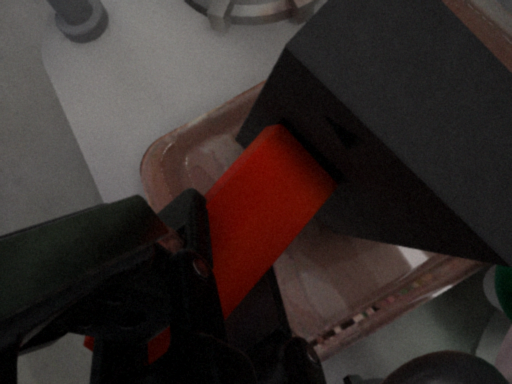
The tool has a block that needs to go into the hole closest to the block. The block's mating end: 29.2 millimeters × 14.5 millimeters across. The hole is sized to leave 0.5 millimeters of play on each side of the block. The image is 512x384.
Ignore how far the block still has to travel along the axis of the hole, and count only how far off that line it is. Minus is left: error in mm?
-2 mm
